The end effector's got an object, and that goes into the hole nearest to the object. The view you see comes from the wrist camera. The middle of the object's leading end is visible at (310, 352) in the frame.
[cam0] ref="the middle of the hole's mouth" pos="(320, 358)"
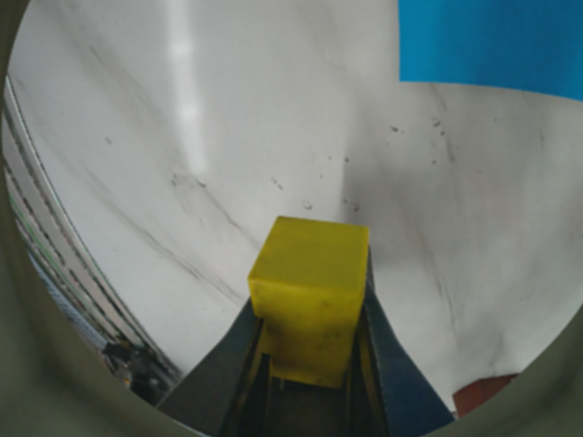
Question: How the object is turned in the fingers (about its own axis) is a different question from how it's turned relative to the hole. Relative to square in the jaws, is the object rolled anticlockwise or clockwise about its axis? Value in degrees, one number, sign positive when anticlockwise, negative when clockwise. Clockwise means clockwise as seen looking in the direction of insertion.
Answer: -9
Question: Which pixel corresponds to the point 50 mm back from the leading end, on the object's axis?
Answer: (313, 269)
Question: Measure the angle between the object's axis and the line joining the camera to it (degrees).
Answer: 29°
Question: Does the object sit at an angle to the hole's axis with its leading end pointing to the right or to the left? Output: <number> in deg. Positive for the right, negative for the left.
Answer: +1
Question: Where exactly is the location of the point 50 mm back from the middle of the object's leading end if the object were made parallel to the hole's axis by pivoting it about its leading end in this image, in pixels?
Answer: (314, 286)
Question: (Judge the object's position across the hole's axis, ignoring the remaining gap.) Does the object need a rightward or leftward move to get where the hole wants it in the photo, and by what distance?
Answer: Rightward, 4.4 mm
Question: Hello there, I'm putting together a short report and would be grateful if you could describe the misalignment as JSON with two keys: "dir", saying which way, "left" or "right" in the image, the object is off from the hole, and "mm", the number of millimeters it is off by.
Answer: {"dir": "left", "mm": 4.4}
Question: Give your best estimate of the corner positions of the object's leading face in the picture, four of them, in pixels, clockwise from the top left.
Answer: (285, 319), (350, 330), (340, 389), (266, 375)
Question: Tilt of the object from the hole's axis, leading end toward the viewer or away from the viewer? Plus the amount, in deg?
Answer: toward, 7°
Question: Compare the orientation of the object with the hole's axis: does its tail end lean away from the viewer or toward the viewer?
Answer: away
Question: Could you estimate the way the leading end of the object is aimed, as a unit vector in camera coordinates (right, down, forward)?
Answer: [0.02, 0.79, 0.61]
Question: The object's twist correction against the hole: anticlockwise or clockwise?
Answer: The twist correction is anticlockwise.
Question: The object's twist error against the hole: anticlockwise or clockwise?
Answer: The twist error is clockwise.
